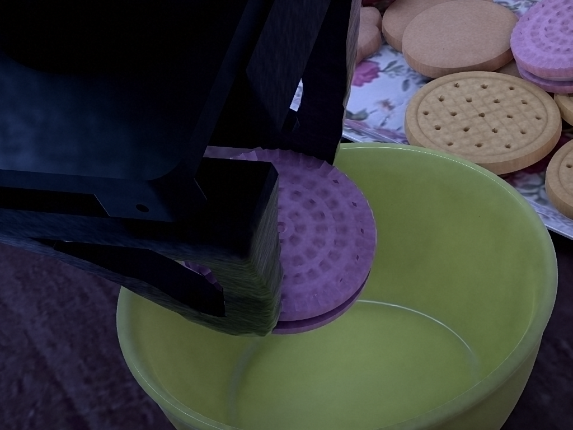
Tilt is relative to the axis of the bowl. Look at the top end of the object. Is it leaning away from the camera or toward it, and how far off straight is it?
Toward the camera, 20 degrees
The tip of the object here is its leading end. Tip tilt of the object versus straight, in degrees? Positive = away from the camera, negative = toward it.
+20°
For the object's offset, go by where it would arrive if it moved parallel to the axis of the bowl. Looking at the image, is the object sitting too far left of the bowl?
Yes
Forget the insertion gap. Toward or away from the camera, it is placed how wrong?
Too much toward the camera
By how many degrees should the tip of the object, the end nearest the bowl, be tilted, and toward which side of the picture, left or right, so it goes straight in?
12° to the right
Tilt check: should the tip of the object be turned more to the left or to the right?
right
